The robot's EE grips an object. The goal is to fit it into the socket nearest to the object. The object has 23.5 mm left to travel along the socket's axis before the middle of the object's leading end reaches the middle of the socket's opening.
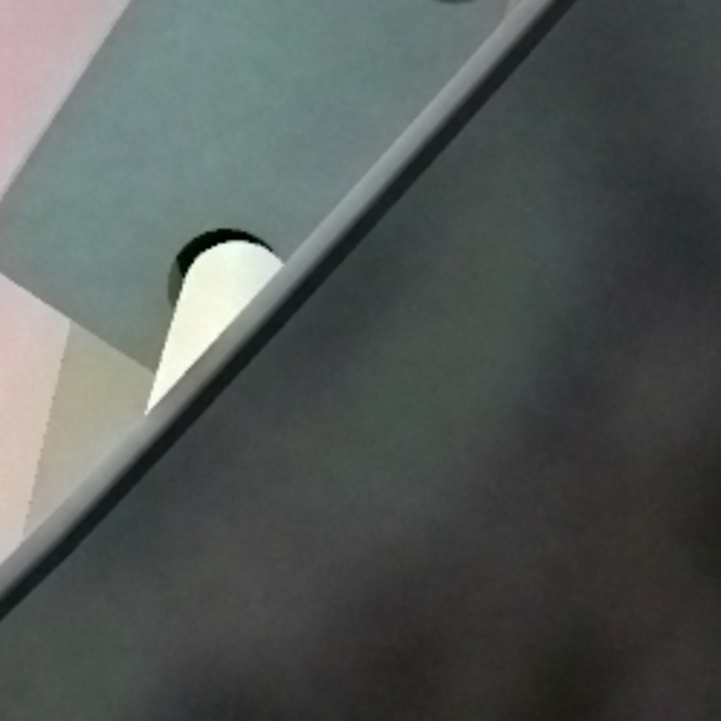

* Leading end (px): (238, 295)
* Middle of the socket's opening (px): (227, 287)
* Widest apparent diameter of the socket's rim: 120 px
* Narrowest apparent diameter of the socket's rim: 116 px
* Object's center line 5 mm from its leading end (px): (237, 303)
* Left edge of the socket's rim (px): (166, 288)
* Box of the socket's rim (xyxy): [167, 229, 286, 345]
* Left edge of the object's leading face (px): (182, 295)
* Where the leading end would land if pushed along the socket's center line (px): (239, 259)
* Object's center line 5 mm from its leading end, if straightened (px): (237, 303)
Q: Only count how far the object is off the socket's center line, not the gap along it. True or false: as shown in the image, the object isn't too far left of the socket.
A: True
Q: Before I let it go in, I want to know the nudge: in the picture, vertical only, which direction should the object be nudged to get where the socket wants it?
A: Down
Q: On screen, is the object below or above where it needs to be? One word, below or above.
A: above
